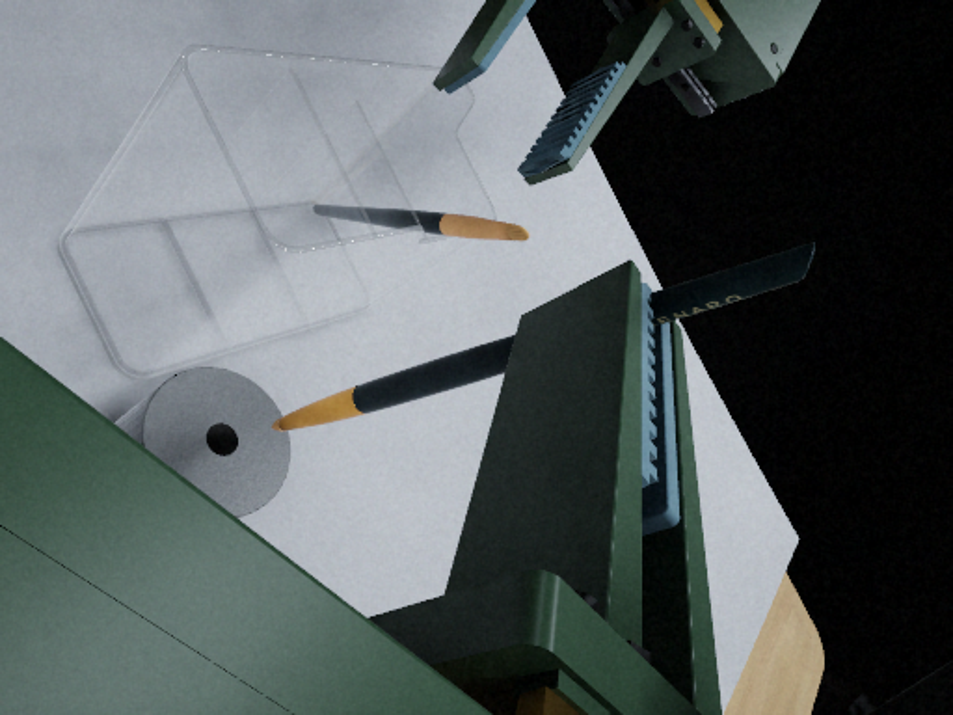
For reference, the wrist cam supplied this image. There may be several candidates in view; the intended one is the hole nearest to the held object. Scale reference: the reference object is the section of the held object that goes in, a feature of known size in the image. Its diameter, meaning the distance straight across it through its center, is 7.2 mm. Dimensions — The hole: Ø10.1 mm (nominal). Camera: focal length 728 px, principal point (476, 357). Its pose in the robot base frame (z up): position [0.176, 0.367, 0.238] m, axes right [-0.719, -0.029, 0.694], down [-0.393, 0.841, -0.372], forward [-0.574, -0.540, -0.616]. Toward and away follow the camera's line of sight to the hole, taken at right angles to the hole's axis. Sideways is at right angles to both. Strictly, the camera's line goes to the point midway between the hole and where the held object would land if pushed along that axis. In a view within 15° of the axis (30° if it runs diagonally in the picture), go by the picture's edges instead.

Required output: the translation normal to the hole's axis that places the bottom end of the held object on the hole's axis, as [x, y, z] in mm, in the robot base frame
[6.0, 0.0, 0.0]

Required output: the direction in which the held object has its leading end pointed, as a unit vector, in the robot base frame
[0.06, -0.13, -0.99]

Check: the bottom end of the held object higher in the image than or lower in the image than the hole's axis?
lower

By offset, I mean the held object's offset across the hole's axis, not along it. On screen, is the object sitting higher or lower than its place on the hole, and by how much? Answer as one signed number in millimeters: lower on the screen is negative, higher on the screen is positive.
-5 mm

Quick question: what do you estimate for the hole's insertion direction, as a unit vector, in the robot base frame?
[0.00, 0.00, -1.00]

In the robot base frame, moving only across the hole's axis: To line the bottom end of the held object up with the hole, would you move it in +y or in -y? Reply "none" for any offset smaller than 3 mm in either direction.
none

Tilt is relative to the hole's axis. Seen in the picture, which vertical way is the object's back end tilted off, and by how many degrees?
Down, 8°

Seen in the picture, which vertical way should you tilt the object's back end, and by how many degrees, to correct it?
Up, 8°

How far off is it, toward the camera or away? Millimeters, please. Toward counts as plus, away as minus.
-4 mm

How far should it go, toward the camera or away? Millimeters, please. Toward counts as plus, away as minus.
+4 mm
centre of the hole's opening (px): (222, 439)
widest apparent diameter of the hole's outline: 34 px
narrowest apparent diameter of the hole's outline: 30 px
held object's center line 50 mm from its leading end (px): (384, 392)
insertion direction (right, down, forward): [-0.69, 0.37, 0.62]
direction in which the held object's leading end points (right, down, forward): [-0.73, 0.23, 0.64]
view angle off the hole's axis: 32°
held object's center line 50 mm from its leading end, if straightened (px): (378, 363)
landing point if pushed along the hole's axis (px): (240, 446)
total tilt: 9°
